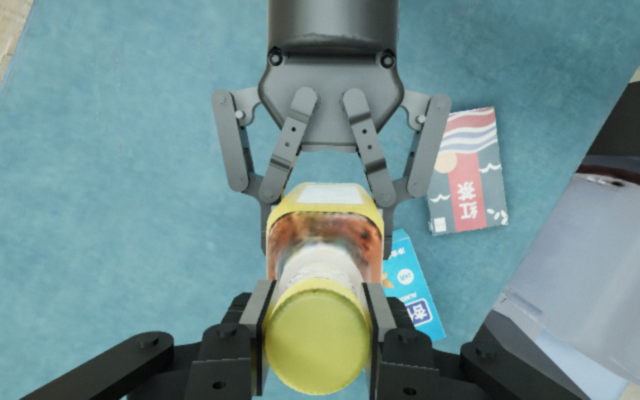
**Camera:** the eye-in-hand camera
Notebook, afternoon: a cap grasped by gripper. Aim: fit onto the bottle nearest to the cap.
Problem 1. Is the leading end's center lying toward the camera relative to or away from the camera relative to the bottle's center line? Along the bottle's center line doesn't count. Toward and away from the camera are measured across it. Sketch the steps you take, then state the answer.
Leading end at x=318, y=323, bottle at x=319, y=312
Gap along the axis ≈ 3.4 mm
Pushed straight on, it lands at x=318, y=319
Its miss has a component of 7.1 px away from the camera
Scale that way ≈ 2.81 px/mm
Offset = 7.1 / 2.81 = 2.5 mm
=> away
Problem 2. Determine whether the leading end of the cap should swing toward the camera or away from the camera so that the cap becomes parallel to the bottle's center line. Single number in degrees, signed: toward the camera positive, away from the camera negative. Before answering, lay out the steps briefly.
If it were straight, the cap would be seen about 23° from end-on
It's seen about 15° from end-on
Its rear end leans 23 - 15 = 8° toward the camera, so its leading end points away from the camera
=> 8
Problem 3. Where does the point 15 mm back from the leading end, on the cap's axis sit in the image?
x=317, y=337
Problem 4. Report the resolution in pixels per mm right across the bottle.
2.9
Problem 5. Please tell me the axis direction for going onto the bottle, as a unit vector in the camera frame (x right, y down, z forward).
[0.04, -0.12, 0.99]
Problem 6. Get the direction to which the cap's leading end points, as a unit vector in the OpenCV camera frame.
[0.01, 0.01, 1.00]
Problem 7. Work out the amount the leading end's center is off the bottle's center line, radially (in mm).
2.5 mm
